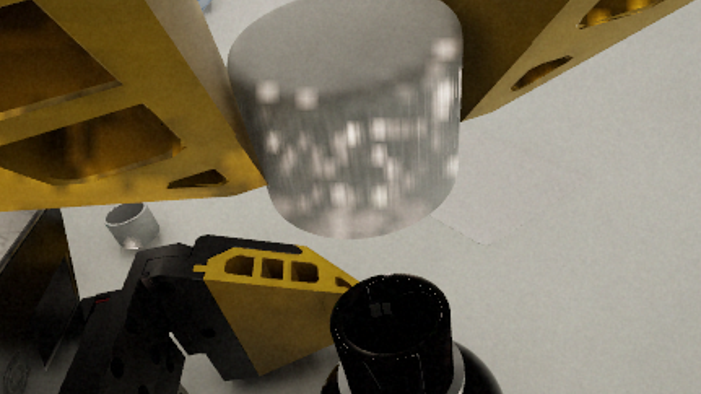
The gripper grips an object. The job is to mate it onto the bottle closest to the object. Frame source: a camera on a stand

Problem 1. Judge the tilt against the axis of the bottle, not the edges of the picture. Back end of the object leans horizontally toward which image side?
Right

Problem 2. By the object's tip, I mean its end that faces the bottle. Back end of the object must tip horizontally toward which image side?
Left

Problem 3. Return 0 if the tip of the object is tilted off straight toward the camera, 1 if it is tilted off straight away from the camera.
1
